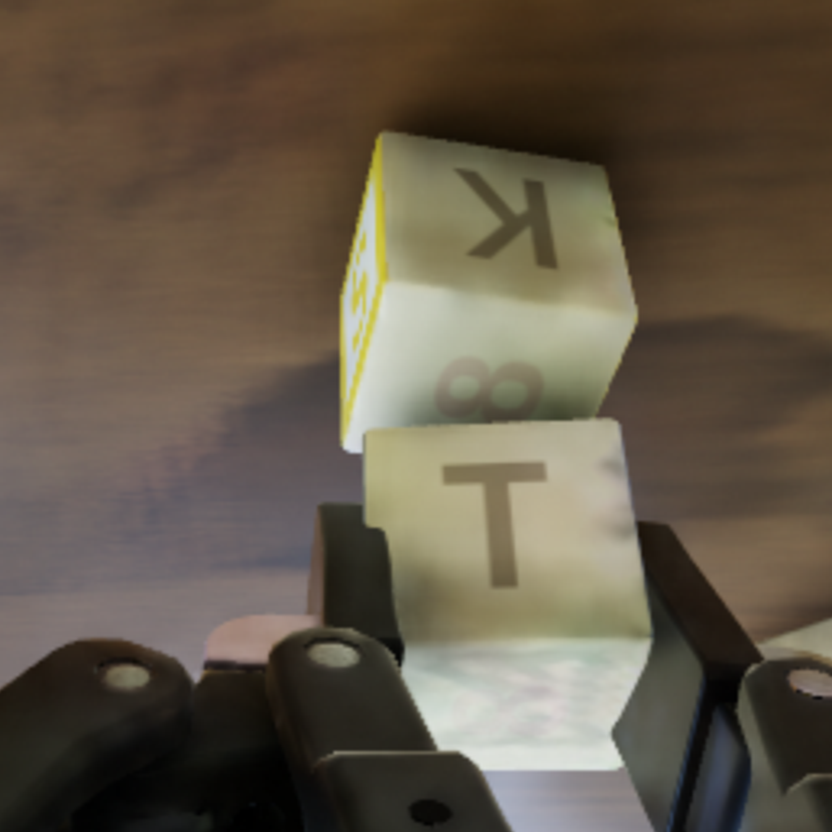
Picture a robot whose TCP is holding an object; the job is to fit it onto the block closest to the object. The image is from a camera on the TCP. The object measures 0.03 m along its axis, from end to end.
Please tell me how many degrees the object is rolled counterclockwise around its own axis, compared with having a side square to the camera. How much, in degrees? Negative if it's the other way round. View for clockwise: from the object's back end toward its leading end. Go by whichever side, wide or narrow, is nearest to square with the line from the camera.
-4.8
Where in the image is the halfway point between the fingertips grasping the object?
(478, 585)
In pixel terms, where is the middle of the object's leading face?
(485, 497)
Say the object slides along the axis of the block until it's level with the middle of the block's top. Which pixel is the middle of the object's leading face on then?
(483, 481)
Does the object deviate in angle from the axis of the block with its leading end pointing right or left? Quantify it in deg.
left, 0.5 deg
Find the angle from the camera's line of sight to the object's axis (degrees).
52.3 deg
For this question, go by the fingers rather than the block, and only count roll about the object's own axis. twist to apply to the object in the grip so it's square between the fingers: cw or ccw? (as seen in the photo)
cw
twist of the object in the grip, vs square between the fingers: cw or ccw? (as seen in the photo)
ccw
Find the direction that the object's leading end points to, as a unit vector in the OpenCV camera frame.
[0.05, -0.78, 0.62]
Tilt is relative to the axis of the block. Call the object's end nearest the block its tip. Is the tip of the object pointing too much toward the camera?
Yes
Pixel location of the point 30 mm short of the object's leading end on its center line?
(502, 708)
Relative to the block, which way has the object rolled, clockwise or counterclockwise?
counterclockwise
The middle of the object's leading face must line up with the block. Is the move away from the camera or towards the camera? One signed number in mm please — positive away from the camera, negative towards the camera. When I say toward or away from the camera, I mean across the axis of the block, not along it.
-16
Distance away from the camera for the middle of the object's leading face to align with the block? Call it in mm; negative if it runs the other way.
-16
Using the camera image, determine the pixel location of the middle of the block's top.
(482, 390)
